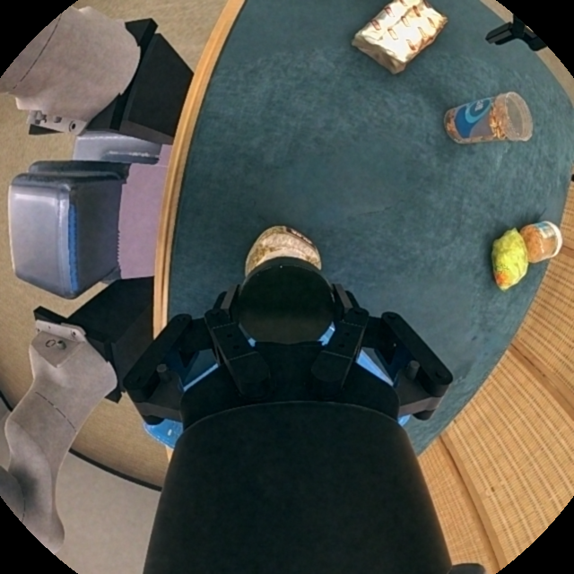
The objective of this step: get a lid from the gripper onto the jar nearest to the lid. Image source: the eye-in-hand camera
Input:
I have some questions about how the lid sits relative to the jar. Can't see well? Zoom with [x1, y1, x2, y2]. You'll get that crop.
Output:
[170, 170, 360, 360]
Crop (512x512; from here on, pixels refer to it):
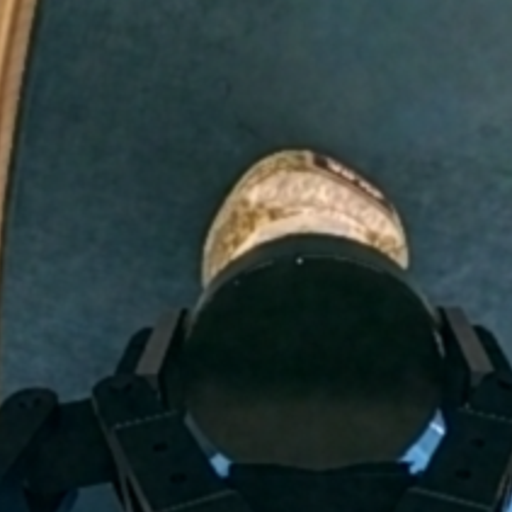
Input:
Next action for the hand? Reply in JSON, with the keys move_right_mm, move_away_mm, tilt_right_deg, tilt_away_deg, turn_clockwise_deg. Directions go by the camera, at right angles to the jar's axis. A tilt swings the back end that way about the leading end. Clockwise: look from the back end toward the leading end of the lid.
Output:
{"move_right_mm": -0.8, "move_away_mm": 7.5, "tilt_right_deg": 1, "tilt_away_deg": -1, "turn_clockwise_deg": 0}
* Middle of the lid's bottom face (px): [312, 349]
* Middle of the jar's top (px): [307, 310]
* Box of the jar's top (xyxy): [220, 226, 394, 386]
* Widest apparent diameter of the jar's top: 174 px
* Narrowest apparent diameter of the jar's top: 160 px
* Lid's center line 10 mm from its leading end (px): [313, 368]
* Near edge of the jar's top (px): [301, 225]
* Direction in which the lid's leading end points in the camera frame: [-0.02, -0.41, 0.91]
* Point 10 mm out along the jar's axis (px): [308, 322]
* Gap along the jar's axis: 43.9 mm
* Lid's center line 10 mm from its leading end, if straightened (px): [313, 367]
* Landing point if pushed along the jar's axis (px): [308, 288]
